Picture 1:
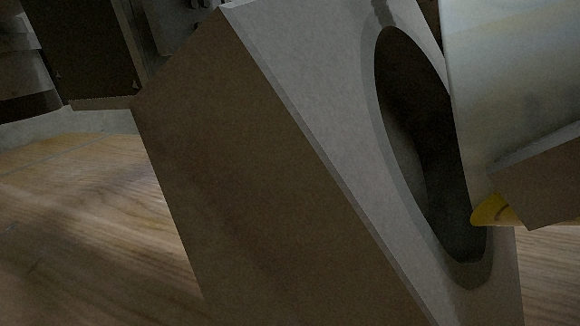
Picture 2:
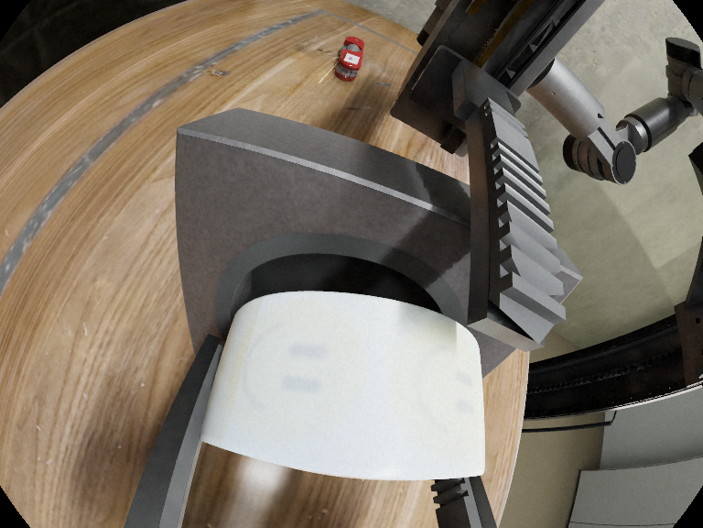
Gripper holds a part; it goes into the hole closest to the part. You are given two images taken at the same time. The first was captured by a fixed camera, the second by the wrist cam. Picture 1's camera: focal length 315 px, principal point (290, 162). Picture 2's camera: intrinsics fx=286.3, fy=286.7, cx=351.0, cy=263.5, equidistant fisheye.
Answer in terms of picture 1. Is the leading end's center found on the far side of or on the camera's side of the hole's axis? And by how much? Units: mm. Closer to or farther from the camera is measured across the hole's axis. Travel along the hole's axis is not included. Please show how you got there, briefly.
Picture 1: leading end at (457, 101), hole at (439, 138)
Picture 2: leading end at (351, 358), hole at (332, 346)
Let g be the gap along the axis, d the offset away from picture 1's camera, and s the offset downward in picture 1
s ≈ -7.9 mm
In picture 1 it looks 7.3 mm out along the axis: 0.97 g + 0.26 d + 0.01 s = 7.3
In picture 2 it looks 5.5 mm across the axis (right is positive): 0.85 d - 0.52 s = 5.5
Solving: g = 7.2 mm, d = 1.6 mm
=> Far side, 1.6 mm
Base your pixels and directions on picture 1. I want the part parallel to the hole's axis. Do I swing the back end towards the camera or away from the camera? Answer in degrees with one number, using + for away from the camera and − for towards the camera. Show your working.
If it were straight, the part would be seen about 79° from end-on
It's seen about 88° from end-on
Its back end leans 88 - 79 = 9° away from the camera, so its leading end points towards the camera
=> -9
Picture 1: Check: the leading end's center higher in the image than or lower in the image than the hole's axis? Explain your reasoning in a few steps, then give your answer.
Leading end at (457, 101), hole at (439, 138)
Gap along the axis ≈ 7.2 mm
Pushed straight in, it lands at (430, 112)
Its miss has a component of 28.0 px up in the image
Scale that way ≈ 3.55 px/mm
Offset = 28.0 / 3.55 = 7.9 mm
=> Higher
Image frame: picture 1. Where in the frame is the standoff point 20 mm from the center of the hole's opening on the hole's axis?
(524, 110)
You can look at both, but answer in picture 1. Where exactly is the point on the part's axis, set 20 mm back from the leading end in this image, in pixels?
(551, 83)
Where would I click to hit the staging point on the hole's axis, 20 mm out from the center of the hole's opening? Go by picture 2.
(320, 405)
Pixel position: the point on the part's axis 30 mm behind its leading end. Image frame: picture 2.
(334, 470)
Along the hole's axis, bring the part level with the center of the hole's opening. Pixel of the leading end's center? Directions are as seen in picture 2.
(354, 337)
